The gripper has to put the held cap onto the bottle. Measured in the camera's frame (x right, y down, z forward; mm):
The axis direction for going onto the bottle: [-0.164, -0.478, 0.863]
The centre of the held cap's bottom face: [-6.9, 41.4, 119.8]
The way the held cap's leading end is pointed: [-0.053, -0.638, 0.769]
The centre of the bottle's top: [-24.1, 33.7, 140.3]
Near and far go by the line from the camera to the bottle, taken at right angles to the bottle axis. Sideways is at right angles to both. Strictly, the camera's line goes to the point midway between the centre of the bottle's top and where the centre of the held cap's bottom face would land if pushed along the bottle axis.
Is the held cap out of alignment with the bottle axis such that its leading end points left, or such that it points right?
Right

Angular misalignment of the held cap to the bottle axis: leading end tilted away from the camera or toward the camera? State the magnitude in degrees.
11 degrees toward

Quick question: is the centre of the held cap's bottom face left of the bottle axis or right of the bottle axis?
Right

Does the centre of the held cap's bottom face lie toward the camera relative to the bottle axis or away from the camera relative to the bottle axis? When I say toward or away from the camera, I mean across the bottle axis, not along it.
Toward
